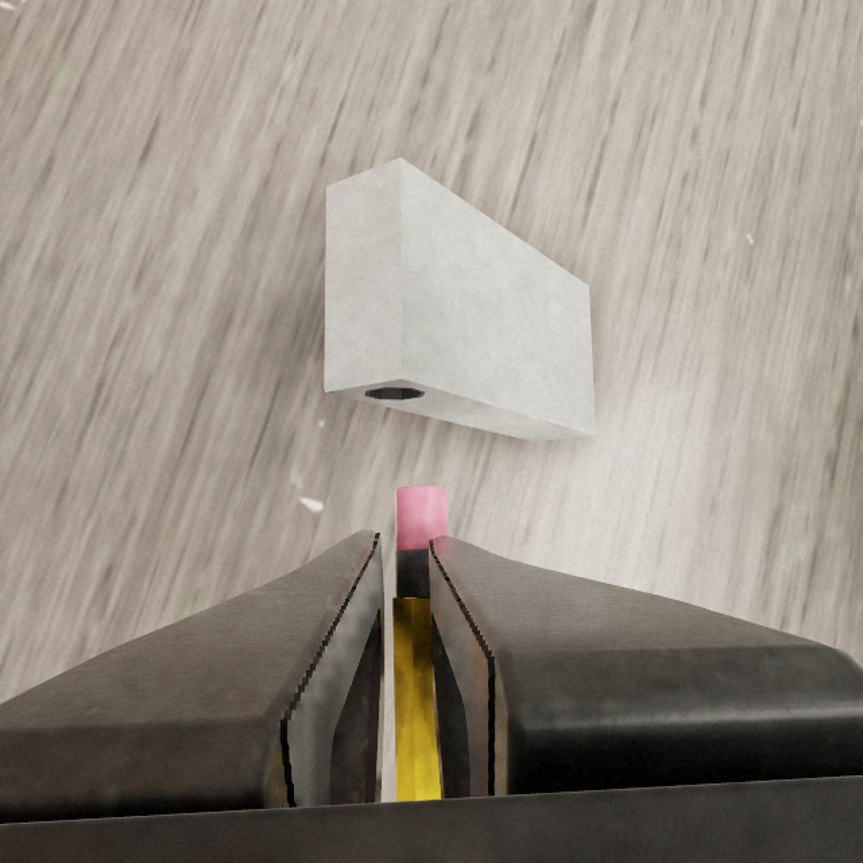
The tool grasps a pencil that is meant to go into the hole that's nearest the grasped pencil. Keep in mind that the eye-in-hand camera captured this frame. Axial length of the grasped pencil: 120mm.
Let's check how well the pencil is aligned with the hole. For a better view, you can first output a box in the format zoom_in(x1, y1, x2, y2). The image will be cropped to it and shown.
zoom_in(220, 300, 630, 710)
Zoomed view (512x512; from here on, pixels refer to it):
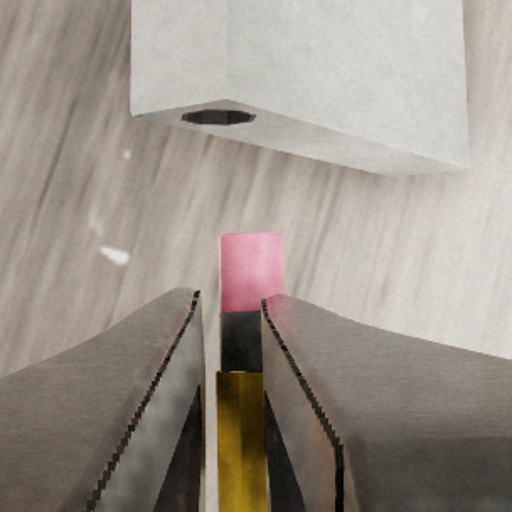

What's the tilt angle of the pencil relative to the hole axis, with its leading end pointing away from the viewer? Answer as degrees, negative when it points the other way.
+1

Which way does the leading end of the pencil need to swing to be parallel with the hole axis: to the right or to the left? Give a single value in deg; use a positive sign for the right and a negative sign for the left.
+1

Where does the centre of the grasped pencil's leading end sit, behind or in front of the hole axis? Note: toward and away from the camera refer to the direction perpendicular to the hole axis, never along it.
in front

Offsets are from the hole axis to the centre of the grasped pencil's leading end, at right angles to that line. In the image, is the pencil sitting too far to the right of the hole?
Yes

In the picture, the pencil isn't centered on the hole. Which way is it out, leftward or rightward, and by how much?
Rightward, 3.9 mm

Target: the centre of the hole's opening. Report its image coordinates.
[218, 117]

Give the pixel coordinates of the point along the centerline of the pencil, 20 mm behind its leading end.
[254, 403]

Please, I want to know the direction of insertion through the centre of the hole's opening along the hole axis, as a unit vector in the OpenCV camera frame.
[-0.01, -0.99, 0.16]

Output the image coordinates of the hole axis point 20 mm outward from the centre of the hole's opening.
[219, 268]

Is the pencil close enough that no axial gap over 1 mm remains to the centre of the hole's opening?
no

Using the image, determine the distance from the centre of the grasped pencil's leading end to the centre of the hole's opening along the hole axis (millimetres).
16.3

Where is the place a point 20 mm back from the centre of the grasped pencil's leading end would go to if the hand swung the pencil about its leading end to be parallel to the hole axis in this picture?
[251, 403]

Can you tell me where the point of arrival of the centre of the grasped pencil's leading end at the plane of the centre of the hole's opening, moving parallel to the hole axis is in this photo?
[249, 104]

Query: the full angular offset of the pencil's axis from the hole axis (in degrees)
1
